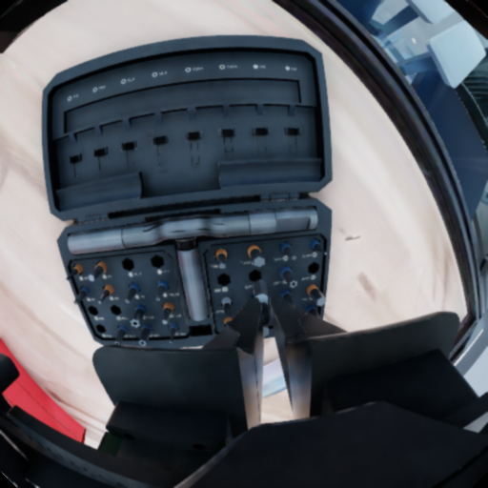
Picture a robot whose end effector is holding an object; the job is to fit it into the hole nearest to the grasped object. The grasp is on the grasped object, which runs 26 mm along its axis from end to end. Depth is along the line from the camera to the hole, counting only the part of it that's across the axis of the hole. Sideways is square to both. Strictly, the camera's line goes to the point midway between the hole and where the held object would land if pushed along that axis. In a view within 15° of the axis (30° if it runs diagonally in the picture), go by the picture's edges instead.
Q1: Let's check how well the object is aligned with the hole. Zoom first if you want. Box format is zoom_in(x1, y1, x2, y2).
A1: zoom_in(210, 240, 320, 350)
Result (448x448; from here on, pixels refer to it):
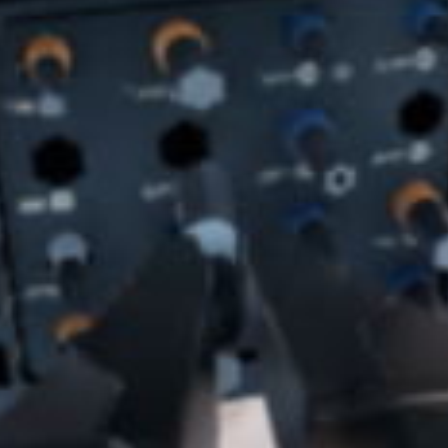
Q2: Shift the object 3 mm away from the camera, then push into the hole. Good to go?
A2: Not yet. Swing the object's back end 9 deg right and 14 deg toward the camera, pivoting on its leading end. Then make that move, and guide it straight in.
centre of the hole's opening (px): (185, 147)
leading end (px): (201, 179)
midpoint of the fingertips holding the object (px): (216, 288)
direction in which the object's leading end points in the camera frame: [-0.06, -0.56, 0.82]
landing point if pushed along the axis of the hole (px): (180, 127)
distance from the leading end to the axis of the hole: 3 mm
